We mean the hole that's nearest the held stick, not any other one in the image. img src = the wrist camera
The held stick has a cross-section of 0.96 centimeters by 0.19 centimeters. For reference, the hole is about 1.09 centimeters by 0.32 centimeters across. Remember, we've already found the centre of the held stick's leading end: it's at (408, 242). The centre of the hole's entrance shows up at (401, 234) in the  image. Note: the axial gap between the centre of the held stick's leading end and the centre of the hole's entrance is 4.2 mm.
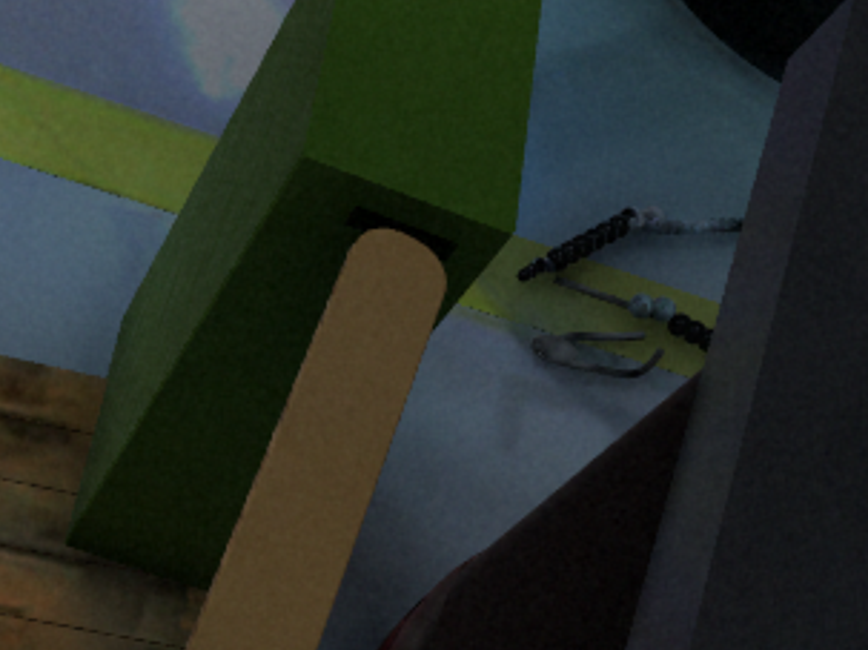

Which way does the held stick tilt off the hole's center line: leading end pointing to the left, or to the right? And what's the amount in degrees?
9° right
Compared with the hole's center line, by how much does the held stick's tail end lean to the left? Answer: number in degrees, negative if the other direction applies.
9
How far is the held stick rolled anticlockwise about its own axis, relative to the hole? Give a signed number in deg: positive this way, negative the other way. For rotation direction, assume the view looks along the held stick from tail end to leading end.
-1
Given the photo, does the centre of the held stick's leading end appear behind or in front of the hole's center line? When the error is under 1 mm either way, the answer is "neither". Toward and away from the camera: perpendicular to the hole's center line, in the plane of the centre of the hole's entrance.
In front
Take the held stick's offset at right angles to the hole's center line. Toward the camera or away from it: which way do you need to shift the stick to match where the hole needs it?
Away
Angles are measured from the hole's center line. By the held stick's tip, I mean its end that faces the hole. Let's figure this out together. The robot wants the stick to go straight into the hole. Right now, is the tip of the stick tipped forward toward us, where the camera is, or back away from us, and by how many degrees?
Back away from us, 3 degrees.
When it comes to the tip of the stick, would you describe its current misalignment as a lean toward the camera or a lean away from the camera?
Away
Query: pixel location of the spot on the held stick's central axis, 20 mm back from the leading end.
(346, 403)
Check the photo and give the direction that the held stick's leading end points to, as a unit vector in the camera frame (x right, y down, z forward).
[0.34, -0.73, 0.59]
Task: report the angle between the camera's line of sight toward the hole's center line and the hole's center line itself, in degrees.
50
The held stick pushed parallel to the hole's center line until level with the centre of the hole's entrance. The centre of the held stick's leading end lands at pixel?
(413, 208)
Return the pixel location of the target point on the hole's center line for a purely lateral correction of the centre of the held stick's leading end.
(395, 267)
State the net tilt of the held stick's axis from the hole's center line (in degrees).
9
